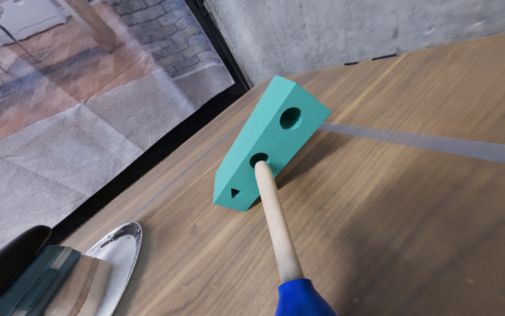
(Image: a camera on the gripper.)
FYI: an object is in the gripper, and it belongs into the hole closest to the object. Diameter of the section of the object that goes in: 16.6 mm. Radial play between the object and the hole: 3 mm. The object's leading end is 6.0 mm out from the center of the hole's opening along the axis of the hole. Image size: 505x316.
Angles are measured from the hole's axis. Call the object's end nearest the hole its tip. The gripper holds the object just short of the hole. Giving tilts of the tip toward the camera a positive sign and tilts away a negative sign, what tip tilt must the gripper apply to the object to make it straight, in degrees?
+1.6°

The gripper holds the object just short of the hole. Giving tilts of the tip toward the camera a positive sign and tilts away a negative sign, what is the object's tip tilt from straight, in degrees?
-1.6°

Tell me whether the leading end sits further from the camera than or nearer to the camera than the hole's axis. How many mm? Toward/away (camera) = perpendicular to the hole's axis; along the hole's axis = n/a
further, 0.1 mm
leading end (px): (261, 164)
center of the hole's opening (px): (259, 161)
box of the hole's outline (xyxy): [249, 152, 269, 169]
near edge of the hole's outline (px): (257, 153)
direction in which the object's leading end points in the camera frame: [-0.12, -0.55, 0.83]
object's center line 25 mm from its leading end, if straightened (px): (266, 181)
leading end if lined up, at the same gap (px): (260, 164)
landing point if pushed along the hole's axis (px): (260, 161)
